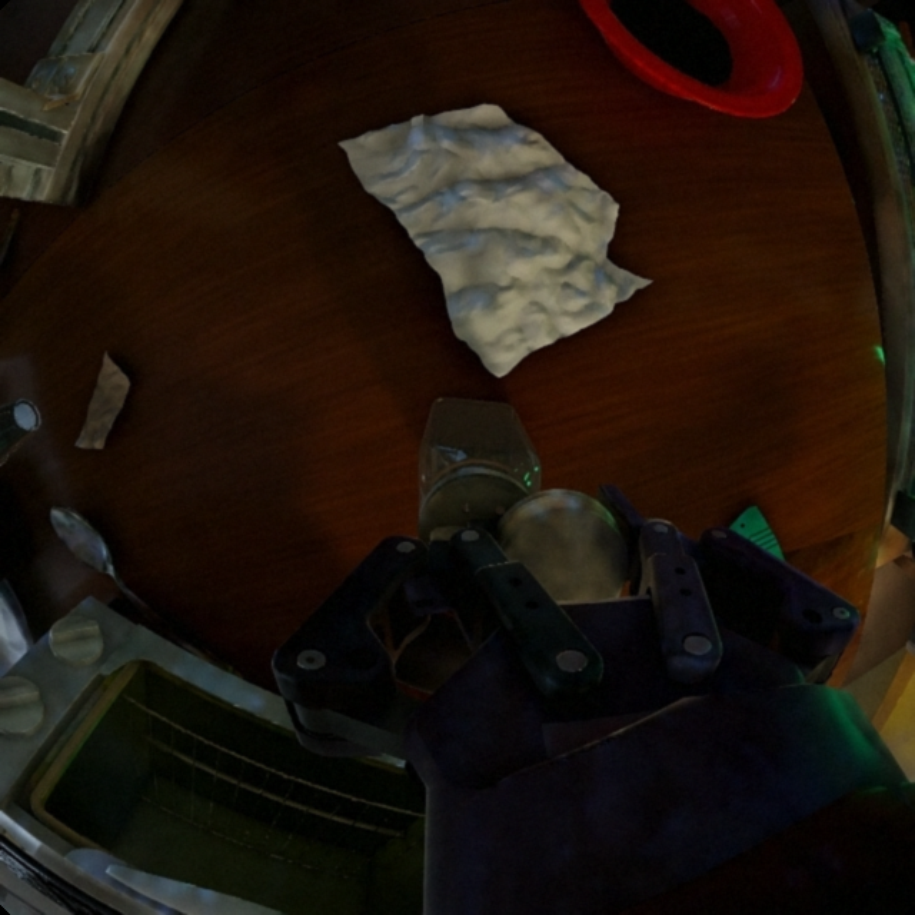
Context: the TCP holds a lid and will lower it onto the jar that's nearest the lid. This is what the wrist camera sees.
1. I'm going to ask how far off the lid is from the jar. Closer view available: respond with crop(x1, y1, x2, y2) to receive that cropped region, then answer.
crop(350, 320, 760, 730)
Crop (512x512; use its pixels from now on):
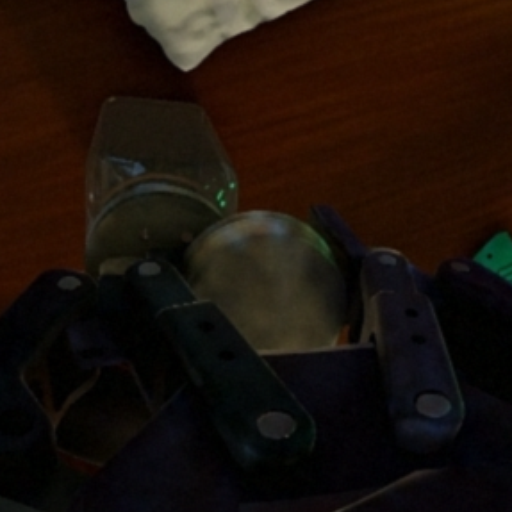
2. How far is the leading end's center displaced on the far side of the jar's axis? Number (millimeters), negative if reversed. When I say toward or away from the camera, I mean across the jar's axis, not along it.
14
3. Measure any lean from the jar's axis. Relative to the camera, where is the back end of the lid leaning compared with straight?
Toward the camera
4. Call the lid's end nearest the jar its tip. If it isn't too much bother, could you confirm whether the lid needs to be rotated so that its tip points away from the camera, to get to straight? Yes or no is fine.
No
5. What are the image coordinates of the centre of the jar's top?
x=163, y=270
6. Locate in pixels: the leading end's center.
x=258, y=294
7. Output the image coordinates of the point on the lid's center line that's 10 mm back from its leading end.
x=266, y=313
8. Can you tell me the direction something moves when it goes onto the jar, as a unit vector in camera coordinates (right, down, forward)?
[-0.02, -0.30, 0.95]
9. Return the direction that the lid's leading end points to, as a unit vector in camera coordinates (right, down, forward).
[0.00, -0.26, 0.96]
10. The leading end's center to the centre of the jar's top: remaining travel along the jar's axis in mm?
2 mm
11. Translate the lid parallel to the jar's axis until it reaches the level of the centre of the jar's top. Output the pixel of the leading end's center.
x=256, y=289
